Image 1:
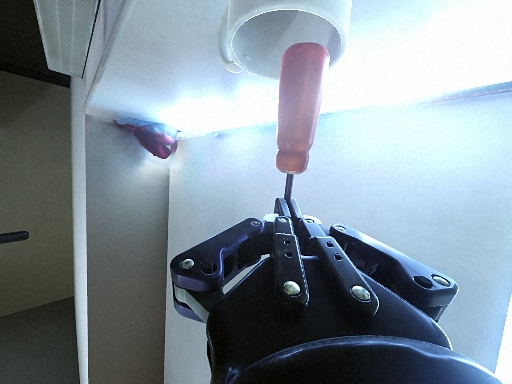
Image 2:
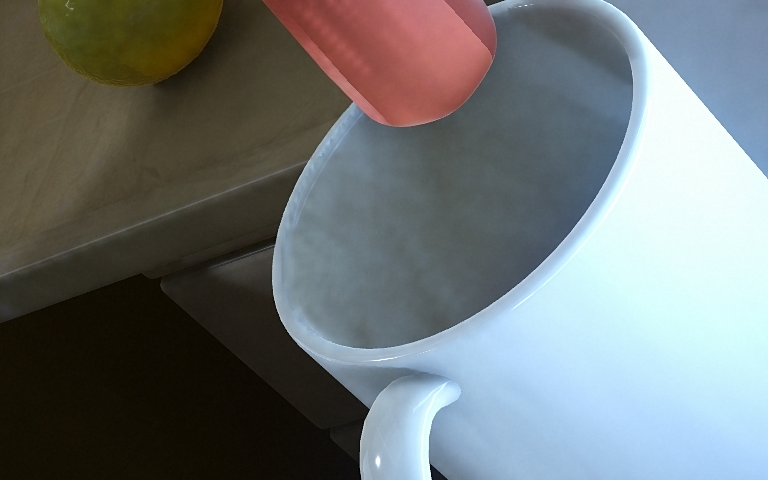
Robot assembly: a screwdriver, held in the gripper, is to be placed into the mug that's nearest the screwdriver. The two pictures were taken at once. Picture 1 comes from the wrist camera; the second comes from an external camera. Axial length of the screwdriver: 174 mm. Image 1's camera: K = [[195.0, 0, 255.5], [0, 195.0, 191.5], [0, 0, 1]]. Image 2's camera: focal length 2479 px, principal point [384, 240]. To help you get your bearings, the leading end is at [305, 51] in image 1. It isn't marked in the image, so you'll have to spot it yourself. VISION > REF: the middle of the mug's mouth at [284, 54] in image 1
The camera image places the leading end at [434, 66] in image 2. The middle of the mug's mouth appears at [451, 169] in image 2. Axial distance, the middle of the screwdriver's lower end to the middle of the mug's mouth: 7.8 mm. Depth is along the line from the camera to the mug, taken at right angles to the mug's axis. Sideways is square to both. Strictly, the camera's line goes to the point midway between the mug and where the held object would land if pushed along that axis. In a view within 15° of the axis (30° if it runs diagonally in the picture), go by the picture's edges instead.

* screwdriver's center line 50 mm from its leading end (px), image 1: [296, 125]
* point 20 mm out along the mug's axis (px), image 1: [282, 80]
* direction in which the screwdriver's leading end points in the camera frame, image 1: [0.08, -0.96, -0.25]
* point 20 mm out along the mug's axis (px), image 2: [390, 107]
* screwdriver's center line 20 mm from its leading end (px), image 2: [381, 10]
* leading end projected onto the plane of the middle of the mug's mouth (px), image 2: [456, 90]
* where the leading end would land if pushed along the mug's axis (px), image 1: [307, 39]
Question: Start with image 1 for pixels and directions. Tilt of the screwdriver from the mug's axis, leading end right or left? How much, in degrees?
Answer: right, 2°
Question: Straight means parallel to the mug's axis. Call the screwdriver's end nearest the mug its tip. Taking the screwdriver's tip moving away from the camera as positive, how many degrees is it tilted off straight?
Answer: -9°
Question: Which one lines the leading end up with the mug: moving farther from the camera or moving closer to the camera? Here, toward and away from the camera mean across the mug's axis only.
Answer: farther
